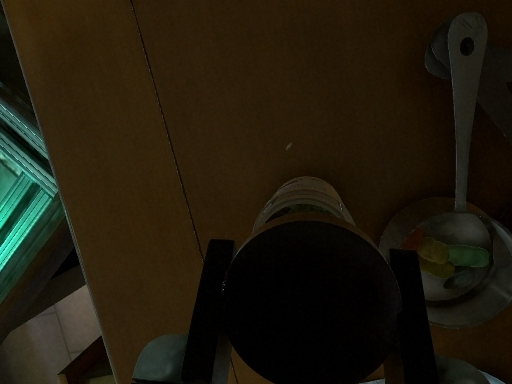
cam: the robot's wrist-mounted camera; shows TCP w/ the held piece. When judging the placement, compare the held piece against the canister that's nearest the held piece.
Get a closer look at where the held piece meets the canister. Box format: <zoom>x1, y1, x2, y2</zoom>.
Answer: <zoom>170, 114, 440, 384</zoom>
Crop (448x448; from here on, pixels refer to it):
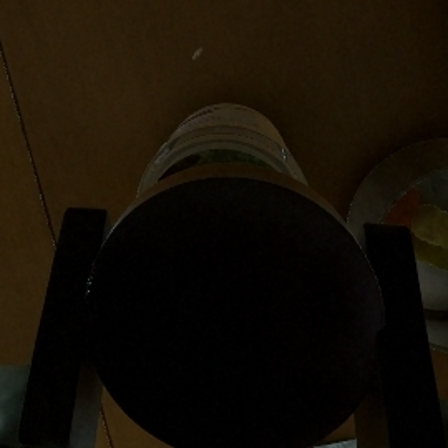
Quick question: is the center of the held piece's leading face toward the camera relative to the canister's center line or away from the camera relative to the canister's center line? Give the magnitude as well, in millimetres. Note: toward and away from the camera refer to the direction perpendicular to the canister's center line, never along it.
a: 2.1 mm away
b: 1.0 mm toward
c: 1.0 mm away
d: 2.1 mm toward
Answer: a
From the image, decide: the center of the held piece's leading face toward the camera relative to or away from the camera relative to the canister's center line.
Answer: away
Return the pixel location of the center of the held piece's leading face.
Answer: (229, 293)
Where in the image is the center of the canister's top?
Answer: (221, 226)
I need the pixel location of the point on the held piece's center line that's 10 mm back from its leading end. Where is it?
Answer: (229, 319)
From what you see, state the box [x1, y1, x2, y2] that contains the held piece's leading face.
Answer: [98, 162, 368, 418]
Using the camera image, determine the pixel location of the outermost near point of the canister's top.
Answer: (225, 138)
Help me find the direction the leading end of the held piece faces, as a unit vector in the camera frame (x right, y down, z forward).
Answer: [0.14, -0.13, 0.98]
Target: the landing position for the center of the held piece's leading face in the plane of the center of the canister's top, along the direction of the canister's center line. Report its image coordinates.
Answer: (230, 236)
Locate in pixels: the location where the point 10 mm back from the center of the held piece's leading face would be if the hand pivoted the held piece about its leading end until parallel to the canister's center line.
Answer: (229, 318)
